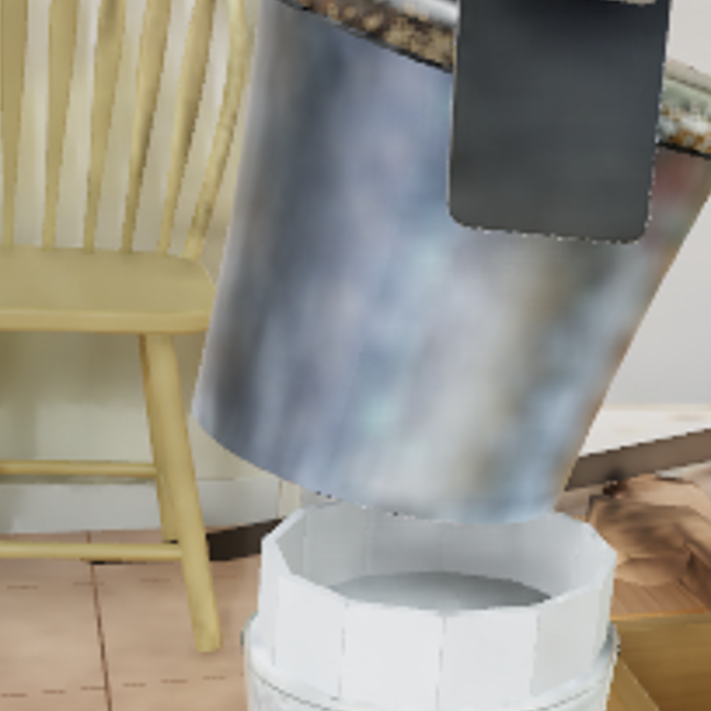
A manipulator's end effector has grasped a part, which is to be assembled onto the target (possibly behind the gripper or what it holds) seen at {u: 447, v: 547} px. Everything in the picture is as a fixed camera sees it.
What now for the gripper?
Tilt the part's back end 12 deg to the left, pivoting on its lower end. Shift the part 8.9 mm to the right and 12.2 mm toward the viewer. Then push it straight on.
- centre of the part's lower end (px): (384, 449)
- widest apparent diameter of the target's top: 352 px
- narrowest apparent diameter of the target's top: 127 px
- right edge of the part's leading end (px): (558, 494)
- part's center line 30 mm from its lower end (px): (452, 244)
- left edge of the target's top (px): (263, 539)
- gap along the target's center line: 8.9 mm
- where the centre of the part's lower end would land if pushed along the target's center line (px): (379, 510)
